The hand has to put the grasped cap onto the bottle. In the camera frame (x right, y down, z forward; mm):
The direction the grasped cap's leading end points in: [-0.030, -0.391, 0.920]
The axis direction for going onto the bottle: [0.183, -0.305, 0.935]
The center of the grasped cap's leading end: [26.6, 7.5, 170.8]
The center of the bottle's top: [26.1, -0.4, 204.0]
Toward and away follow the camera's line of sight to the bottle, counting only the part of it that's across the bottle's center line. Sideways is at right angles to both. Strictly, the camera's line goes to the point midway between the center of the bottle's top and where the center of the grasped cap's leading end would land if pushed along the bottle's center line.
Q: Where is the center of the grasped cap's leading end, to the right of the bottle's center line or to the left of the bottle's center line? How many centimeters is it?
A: 0.64 cm right

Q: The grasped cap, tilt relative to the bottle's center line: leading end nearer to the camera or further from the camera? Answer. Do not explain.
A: Nearer

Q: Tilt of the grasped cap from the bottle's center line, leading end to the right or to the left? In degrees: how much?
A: 13 degrees left

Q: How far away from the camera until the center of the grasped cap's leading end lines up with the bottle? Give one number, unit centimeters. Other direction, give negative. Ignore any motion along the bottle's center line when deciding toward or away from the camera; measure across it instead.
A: 0.35
